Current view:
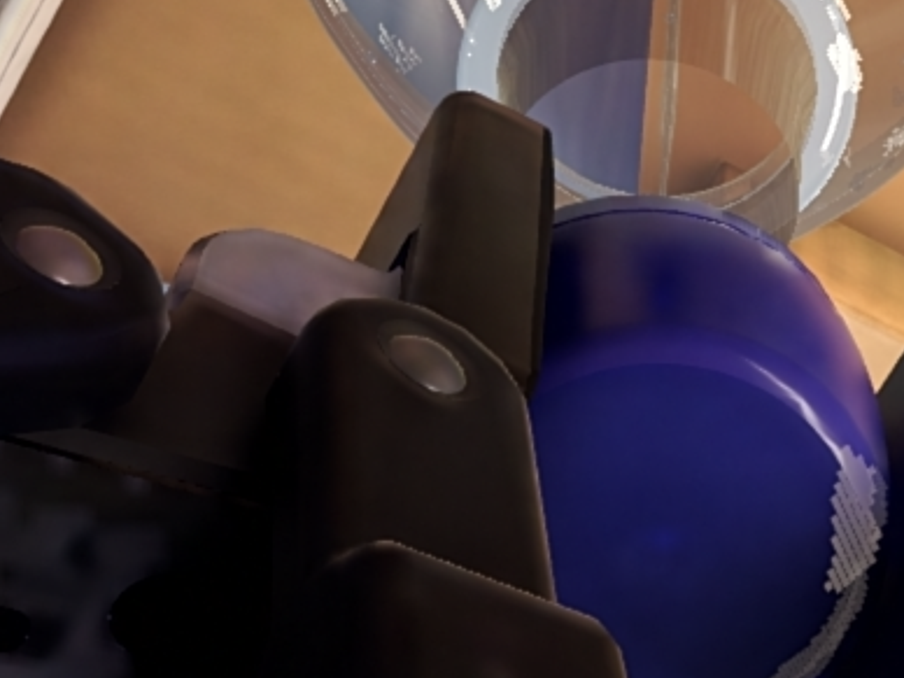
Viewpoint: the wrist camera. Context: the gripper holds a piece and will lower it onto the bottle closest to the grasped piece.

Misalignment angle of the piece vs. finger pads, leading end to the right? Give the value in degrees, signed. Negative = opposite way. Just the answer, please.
-1

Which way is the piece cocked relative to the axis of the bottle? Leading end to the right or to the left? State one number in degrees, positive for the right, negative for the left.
-5

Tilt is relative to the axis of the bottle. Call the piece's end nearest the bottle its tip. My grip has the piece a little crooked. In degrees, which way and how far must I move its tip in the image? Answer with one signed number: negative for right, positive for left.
-5°

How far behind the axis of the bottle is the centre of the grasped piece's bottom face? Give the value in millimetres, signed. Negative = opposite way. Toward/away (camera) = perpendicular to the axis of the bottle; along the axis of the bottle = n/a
0.5

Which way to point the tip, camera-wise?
Toward the camera.
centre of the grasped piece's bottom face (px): [634, 396]
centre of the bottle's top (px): [648, 196]
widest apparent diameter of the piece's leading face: 443 px
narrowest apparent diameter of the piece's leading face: 405 px
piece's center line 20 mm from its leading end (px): [651, 543]
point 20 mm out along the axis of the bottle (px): [638, 337]
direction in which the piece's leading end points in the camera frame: [-0.04, -0.24, 0.97]

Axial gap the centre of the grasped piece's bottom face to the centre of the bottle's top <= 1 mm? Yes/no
no
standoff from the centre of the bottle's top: 26.6 mm
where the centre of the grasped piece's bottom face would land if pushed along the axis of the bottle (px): [648, 202]
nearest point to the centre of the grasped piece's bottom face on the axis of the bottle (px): [634, 389]
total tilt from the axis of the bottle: 10°
